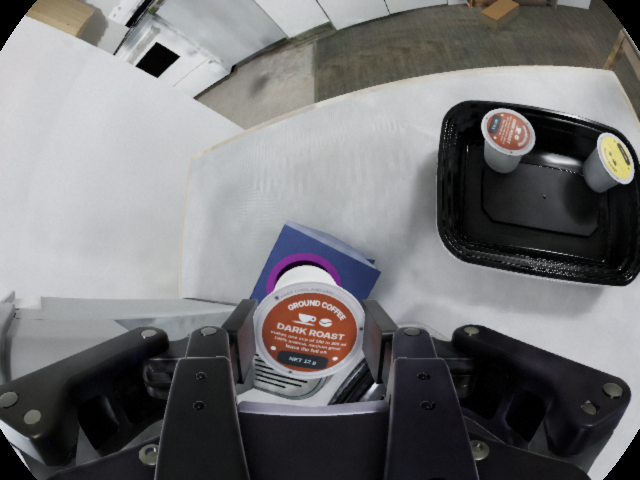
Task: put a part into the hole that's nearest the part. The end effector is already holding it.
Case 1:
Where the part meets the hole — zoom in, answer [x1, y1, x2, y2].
[240, 200, 400, 360]
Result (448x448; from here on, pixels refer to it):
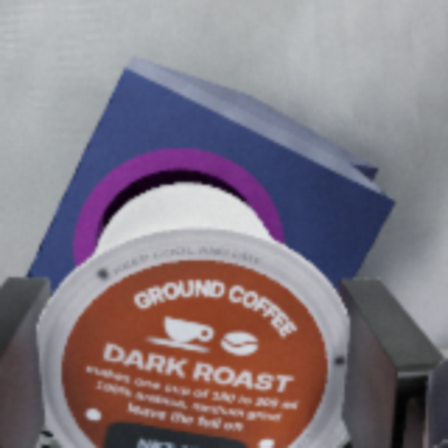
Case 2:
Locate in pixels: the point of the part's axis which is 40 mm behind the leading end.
[194, 364]
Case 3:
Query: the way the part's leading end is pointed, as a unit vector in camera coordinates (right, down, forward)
[-0.09, -0.19, 0.98]
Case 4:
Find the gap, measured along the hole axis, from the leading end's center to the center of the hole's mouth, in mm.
27.1 mm
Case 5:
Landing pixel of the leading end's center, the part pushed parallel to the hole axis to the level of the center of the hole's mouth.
[181, 228]
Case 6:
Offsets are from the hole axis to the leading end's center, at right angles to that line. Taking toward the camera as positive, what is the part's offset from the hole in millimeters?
6.1 mm
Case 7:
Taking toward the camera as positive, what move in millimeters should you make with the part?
-6.1 mm
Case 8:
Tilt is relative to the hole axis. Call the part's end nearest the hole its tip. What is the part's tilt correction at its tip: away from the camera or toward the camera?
The tip needs 3° away from the camera.
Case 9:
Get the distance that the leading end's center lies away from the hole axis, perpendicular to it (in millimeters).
6.2 mm
